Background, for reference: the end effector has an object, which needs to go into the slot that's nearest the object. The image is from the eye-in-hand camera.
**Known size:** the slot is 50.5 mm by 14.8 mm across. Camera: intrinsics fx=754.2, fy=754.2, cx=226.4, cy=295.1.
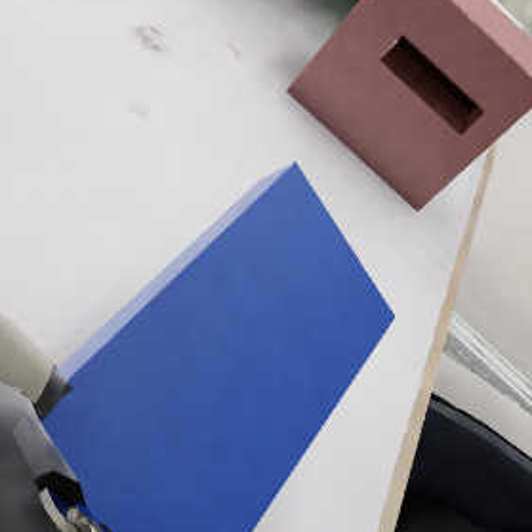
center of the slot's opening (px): x=431, y=85
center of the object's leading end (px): x=328, y=248
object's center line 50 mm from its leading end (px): x=228, y=366
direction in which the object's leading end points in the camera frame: [0.53, -0.57, 0.63]
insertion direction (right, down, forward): [0.38, -0.47, 0.80]
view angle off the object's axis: 43°

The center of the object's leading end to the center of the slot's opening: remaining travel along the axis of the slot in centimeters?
Unclear from this far: probably 14.30 to 18.00 cm. A closer look would settle it.
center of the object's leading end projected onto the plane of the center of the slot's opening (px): x=431, y=84

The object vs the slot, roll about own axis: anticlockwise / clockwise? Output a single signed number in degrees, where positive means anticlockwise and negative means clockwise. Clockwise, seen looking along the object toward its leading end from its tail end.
-17

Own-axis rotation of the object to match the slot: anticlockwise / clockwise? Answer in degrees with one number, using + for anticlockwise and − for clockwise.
17

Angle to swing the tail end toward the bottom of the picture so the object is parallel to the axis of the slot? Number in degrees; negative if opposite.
-9

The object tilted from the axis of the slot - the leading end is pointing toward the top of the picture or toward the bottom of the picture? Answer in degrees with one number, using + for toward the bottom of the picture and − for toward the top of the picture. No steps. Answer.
-9

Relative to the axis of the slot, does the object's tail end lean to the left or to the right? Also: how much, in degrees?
left, 10°

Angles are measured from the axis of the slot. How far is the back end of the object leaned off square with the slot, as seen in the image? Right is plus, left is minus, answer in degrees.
-10°
